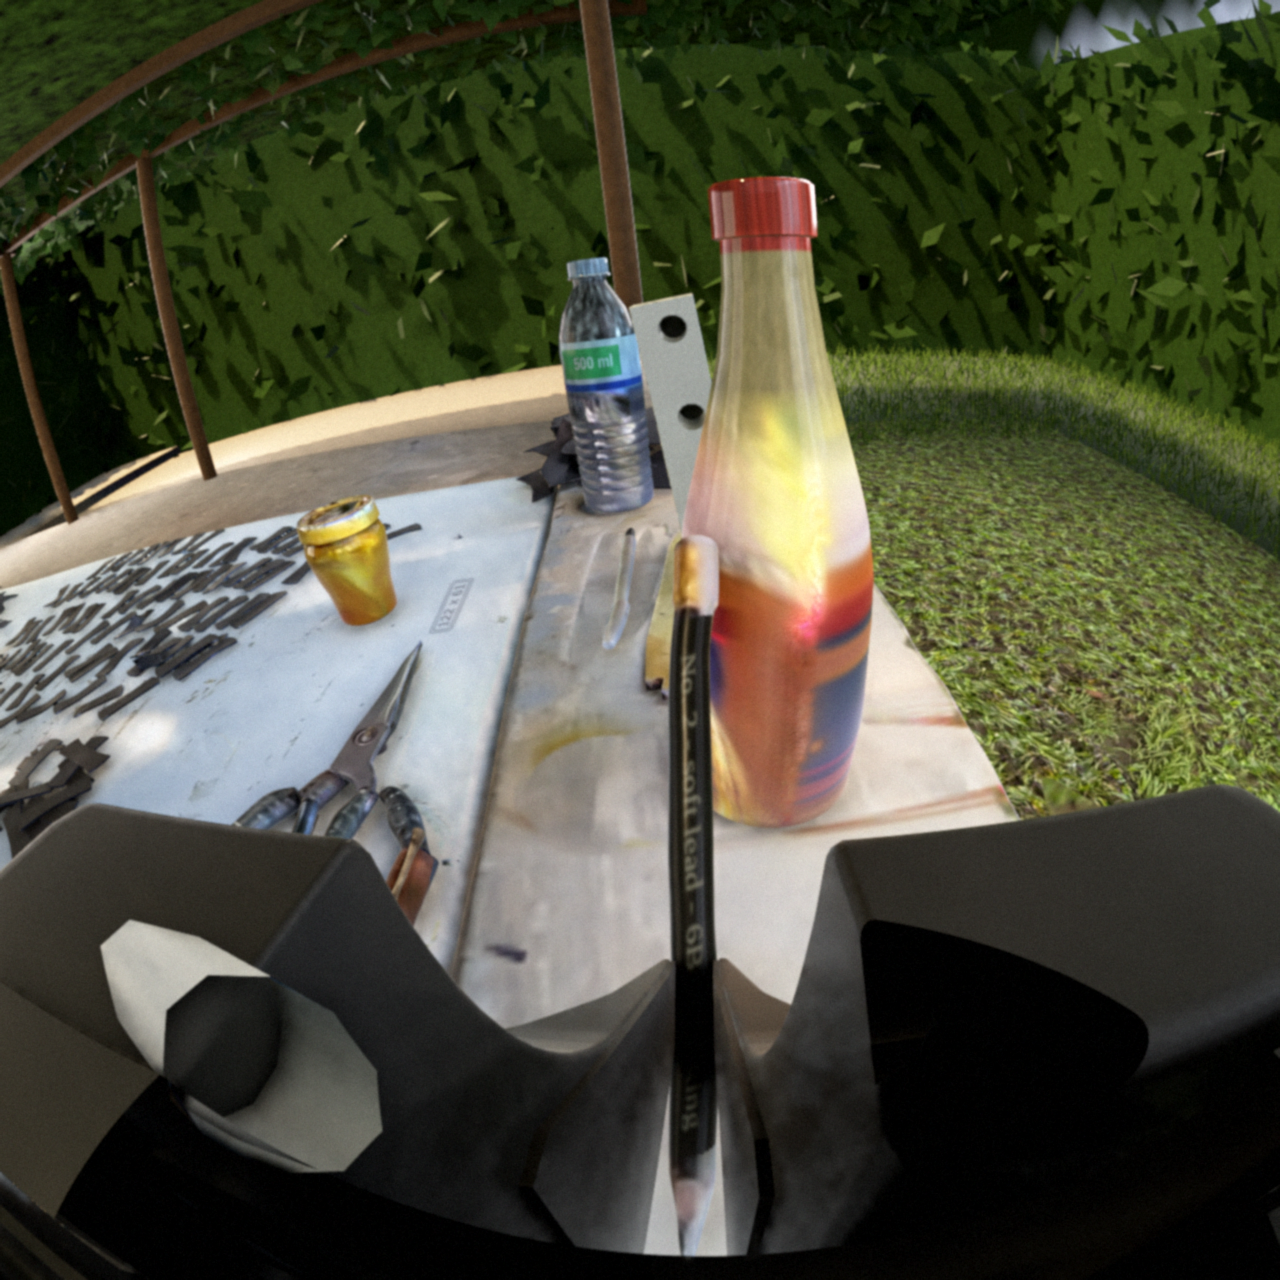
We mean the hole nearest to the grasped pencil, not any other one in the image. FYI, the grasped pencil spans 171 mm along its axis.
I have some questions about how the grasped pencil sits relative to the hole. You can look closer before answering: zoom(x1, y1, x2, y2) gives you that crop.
zoom(470, 310, 870, 710)
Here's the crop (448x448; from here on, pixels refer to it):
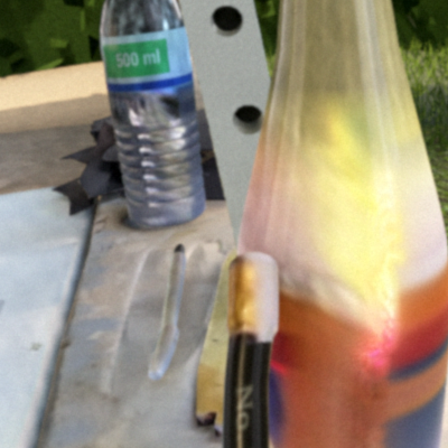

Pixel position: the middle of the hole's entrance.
[248, 119]

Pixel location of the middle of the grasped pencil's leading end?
[253, 265]

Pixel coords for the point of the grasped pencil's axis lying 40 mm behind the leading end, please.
[256, 416]

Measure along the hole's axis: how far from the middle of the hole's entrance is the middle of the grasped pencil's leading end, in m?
Can't tell exactly when looking along the axis: about 0.1360 to 0.1700 m. A side view would help.

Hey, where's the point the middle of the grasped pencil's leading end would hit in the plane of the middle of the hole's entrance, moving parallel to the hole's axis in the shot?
[248, 120]

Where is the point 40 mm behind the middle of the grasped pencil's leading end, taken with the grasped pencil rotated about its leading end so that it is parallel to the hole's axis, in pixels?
[255, 351]

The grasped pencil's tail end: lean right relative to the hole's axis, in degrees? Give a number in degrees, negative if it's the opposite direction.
2

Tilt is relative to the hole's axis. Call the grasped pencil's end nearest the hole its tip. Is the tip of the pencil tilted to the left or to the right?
The tip is tilted to the left.

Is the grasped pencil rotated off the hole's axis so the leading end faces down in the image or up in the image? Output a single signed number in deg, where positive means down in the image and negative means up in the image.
-27
